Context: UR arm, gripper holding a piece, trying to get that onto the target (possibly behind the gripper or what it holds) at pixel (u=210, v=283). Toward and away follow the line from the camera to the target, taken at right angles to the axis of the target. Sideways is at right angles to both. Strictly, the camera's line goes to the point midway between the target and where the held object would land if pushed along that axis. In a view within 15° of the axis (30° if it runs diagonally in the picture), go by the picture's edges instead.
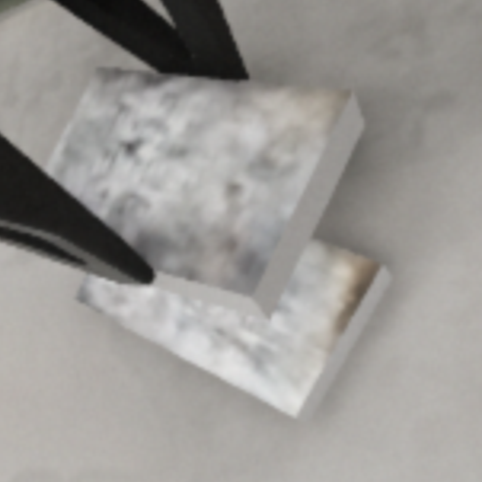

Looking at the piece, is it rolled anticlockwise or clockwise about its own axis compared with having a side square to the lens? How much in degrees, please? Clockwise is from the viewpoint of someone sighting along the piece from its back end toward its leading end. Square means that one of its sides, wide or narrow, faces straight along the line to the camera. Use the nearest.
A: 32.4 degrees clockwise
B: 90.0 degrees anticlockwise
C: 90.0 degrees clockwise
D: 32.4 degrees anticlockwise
D
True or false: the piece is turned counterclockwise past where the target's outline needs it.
True
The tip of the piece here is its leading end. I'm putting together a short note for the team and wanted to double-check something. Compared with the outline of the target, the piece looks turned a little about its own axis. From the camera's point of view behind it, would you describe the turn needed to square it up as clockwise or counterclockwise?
Clockwise
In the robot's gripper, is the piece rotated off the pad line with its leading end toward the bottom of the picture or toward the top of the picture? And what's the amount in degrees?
0.3 degrees up
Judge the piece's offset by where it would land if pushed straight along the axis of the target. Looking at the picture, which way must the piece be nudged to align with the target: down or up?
Down
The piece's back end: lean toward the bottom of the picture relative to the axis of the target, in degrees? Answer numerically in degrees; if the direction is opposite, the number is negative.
-6.9
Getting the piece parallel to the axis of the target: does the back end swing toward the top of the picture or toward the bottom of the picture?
down
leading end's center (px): x=185, y=195
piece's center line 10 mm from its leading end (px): x=169, y=173
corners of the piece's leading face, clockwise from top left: x=118, y=95, x=365, y=125, x=269, y=321, x=38, y=253
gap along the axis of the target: 23.0 mm
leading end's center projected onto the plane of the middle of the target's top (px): x=222, y=230
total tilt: 8.0 degrees
